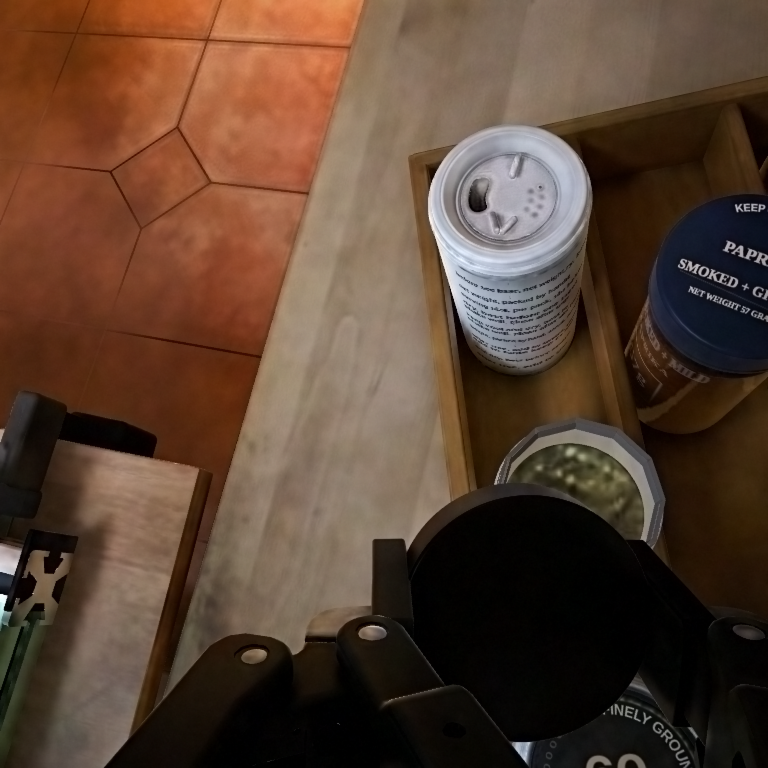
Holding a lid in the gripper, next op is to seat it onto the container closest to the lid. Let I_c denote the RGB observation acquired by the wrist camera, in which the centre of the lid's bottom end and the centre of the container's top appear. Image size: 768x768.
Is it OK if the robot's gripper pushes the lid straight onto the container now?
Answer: Not yet. Swing the lid's tail end 13° left and 20° up in the image, pivoting on its bottom. Move the lid 18 mm right and 26 mm up in the image. Then push it straight on.

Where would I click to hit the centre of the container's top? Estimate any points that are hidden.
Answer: (578, 497)

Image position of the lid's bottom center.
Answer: (512, 598)

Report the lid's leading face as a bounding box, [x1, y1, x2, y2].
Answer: [395, 482, 628, 711]

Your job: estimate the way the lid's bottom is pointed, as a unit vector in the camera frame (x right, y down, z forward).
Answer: [-0.04, -0.07, 1.00]

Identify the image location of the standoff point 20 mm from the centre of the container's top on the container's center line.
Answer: (582, 487)

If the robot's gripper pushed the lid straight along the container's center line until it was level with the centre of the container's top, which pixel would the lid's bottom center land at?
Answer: (517, 596)

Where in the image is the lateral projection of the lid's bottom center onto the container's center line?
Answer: (587, 476)

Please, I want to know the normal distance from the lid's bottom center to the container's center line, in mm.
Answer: 31 mm
